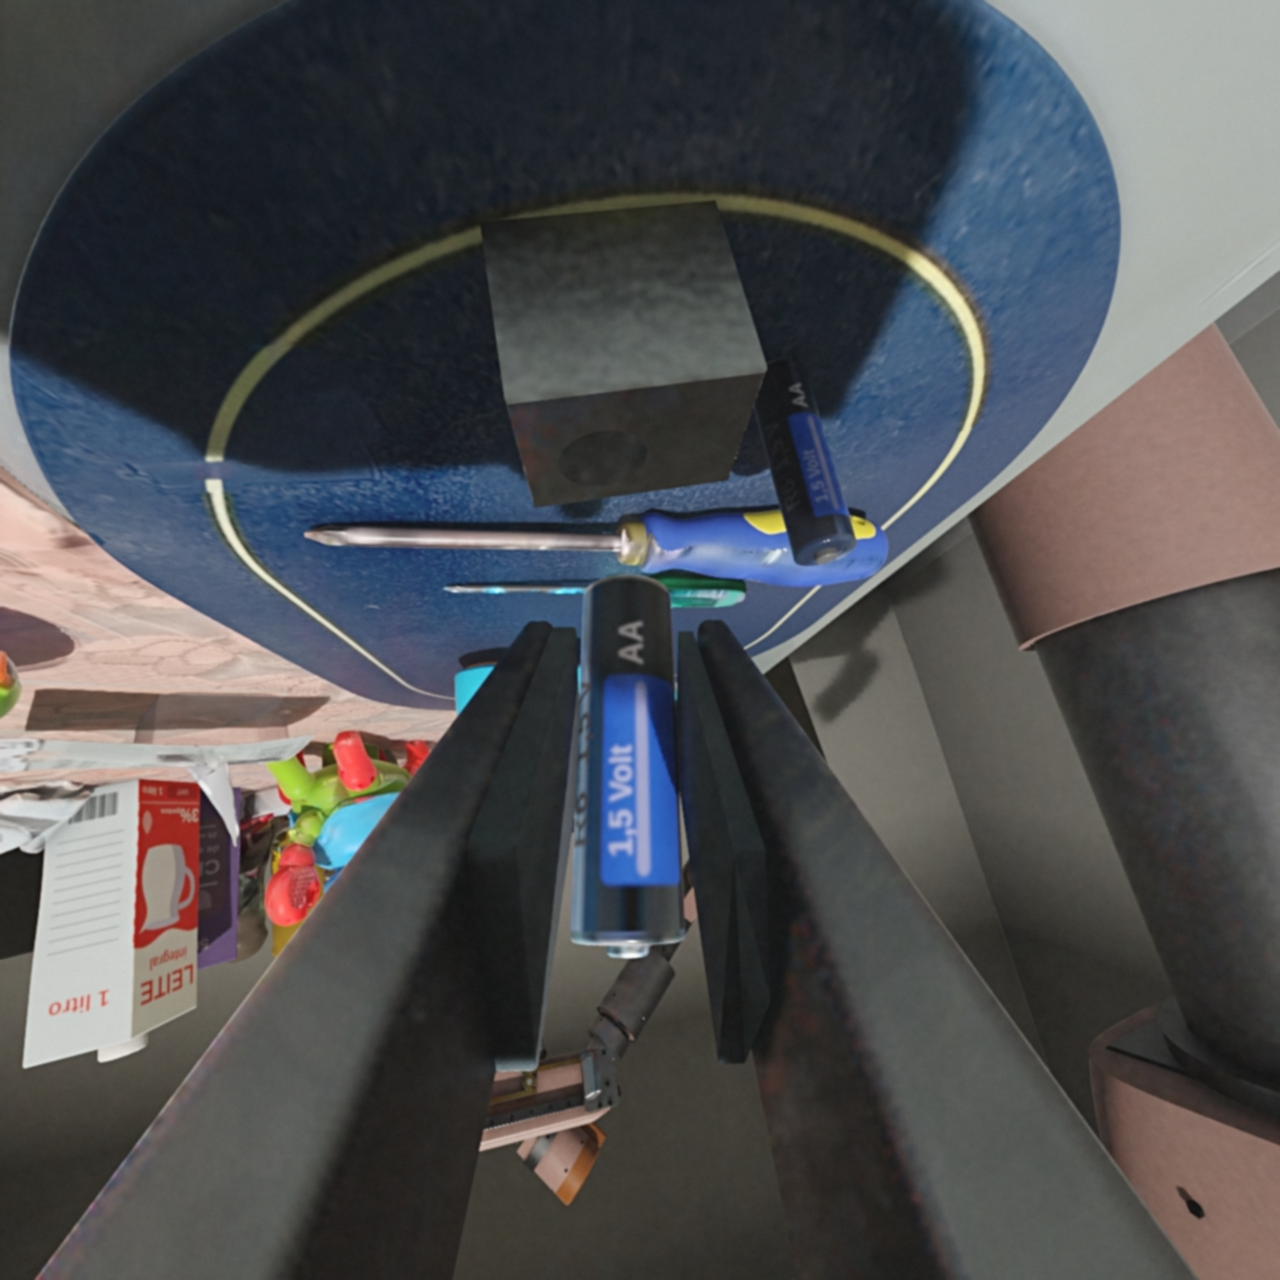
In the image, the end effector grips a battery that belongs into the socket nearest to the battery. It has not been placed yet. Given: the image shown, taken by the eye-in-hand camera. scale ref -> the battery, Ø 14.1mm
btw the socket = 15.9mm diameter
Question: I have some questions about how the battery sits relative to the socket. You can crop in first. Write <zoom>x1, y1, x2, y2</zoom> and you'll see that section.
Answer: <zoom>280, 240, 1040, 1000</zoom>
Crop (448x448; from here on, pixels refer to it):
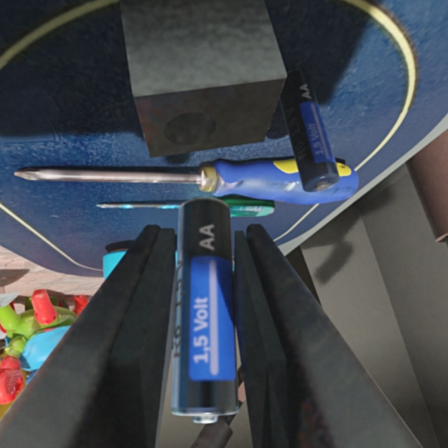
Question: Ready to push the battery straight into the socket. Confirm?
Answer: No. Tilt the battery's rear end 9.2 degrees right and 10.0 degrees farther from the camera, pivoting on its leading end. Move the battery 1.5 mm farther from the camera. Then guide it straight in.
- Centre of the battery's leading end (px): (204, 209)
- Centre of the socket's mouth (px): (190, 129)
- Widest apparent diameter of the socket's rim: 53 px
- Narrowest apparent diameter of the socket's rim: 32 px
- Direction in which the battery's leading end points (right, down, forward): [-0.01, -0.90, 0.43]
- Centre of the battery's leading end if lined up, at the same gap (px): (206, 211)
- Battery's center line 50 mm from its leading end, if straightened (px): (243, 409)
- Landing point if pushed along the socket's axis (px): (188, 126)
